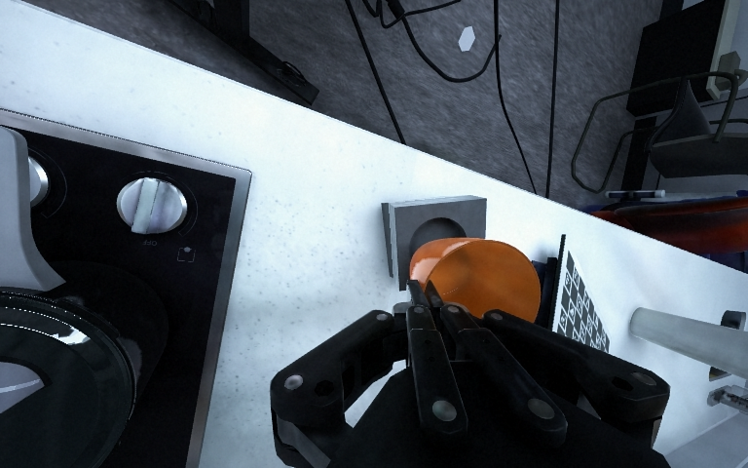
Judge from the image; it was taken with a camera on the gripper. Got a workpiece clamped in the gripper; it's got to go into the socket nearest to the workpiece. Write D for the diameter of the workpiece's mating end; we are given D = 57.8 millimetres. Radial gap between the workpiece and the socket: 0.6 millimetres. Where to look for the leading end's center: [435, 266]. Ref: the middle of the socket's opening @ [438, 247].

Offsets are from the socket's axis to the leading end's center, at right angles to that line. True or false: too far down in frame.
True

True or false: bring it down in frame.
False

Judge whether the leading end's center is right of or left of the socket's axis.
left

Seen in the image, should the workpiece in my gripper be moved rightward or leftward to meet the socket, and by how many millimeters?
Rightward, 9 mm

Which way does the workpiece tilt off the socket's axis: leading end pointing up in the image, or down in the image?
down

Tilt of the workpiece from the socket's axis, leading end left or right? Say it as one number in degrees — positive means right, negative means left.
0

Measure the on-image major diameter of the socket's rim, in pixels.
61 px

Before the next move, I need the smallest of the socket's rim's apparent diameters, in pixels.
55 px

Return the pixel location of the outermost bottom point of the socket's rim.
[436, 275]

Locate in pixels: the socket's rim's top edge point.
[440, 217]

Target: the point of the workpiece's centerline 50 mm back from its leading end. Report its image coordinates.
[460, 286]

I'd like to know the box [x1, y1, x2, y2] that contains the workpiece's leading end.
[409, 240, 461, 292]

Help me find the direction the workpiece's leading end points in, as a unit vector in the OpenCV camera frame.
[-0.12, -0.16, 0.98]

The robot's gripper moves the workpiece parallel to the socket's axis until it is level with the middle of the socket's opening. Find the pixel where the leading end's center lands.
[428, 259]
